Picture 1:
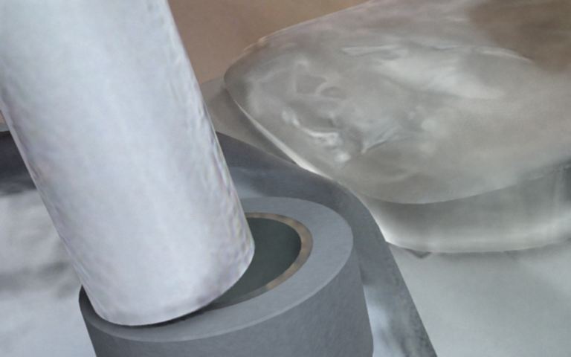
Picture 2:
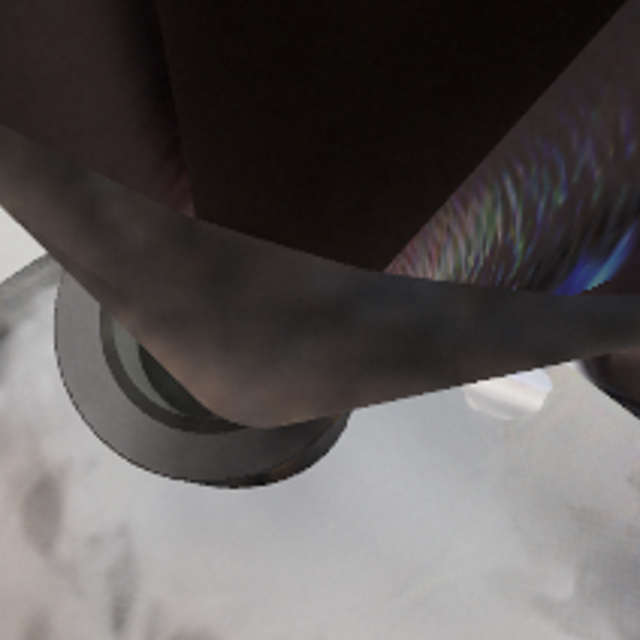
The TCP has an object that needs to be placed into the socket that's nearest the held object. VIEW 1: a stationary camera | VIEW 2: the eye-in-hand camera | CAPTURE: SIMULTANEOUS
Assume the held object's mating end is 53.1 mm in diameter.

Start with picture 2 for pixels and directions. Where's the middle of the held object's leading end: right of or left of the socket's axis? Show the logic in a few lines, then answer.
Leading end at x=266, y=326, socket at x=213, y=313
Gap along the axis ≈ 3.1 mm
Pushed straight in, it lands at x=266, y=327
Its miss has a component of 54.2 px right
Scale that way ≈ 3.62 px/mm
Offset = 54.2 / 3.62 = 15.0 mm
=> Right
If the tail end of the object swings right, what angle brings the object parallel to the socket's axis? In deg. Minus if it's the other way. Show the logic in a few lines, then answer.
Leading end at x=266, y=326
50 mm back along its center line: x=272, y=303
If it were straight, that would be at x=249, y=296
The difference has a component of 23.2 px right
At about 4.44 px/mm, that's 23.2 / 4.44 = 5.2 mm
Its tail end leans asin(5.2 / 50) = 6° that way, so its leading end points left
=> -6
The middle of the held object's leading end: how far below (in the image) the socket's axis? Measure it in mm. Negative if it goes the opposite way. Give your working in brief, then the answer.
Leading end at x=266, y=326, socket at x=213, y=313
Gap along the axis ≈ 3.1 mm
Pushed straight in, it lands at x=266, y=327
Its miss has a component of 13.9 px down in the image
Scale that way ≈ 3.66 px/mm
Offset = 13.9 / 3.66 = 3.8 mm
=> 3.8
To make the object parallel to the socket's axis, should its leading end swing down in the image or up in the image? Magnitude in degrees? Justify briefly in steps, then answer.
Leading end at x=266, y=326
50 mm back along its center line: x=272, y=303
If it were straight, that would be at x=249, y=296
The difference has a component of 6.1 px down in the image
At about 4.45 px/mm, that's 6.1 / 4.45 = 1.4 mm
Its tail end leans asin(1.4 / 50) = 2° that way, so its leading end points up in the image
=> 2° down
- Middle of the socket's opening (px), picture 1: x=215, y=258
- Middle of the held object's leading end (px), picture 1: x=174, y=272
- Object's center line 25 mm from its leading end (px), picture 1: x=145, y=204
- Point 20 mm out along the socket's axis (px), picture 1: x=200, y=202
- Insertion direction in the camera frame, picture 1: [0.20, 0.90, 0.39]
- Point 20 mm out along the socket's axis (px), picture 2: x=203, y=302
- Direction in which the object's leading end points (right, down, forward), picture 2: [-0.09, 0.29, 0.95]
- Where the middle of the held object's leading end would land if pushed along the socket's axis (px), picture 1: x=176, y=280
